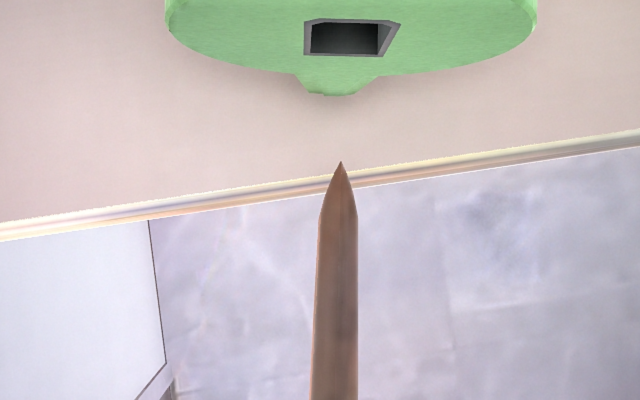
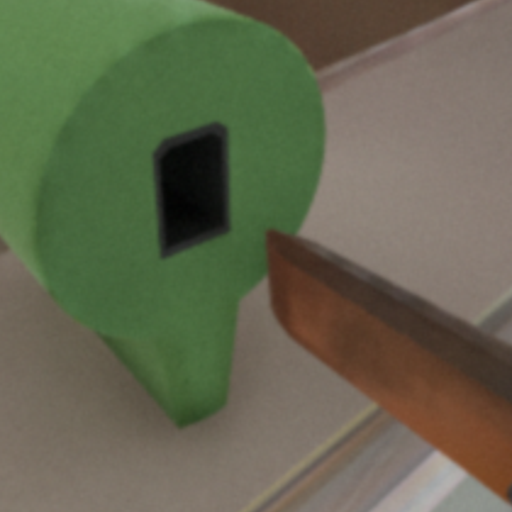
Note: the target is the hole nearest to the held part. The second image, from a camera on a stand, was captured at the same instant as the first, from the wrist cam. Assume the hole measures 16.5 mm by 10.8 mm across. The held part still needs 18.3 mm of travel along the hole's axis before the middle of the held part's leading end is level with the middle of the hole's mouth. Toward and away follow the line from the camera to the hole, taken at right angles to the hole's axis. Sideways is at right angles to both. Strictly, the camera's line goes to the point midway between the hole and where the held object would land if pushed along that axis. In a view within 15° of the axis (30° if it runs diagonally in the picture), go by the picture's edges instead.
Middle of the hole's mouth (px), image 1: (347, 39)
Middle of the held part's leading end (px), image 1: (338, 166)
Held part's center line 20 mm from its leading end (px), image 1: (334, 300)
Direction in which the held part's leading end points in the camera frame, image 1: [0.03, -0.99, 0.10]
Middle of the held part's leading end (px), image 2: (267, 265)
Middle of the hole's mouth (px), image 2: (193, 190)
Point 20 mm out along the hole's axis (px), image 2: (281, 252)
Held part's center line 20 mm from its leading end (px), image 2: (379, 336)
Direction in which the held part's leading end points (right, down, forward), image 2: [-0.46, -0.31, 0.83]
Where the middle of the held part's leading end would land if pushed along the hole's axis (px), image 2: (189, 207)
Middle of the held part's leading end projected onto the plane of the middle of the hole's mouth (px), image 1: (340, 44)
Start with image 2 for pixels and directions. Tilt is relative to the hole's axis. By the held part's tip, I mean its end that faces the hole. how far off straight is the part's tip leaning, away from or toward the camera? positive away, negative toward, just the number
+4.9°
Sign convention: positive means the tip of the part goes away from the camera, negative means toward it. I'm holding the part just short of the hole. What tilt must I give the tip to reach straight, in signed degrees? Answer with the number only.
-4.9
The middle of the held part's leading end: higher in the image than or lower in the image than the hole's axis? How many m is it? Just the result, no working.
0.0025 m lower
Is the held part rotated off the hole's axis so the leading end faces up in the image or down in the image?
Down
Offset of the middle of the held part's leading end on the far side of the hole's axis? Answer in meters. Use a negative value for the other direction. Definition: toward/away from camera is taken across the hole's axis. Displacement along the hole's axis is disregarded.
+0.0014
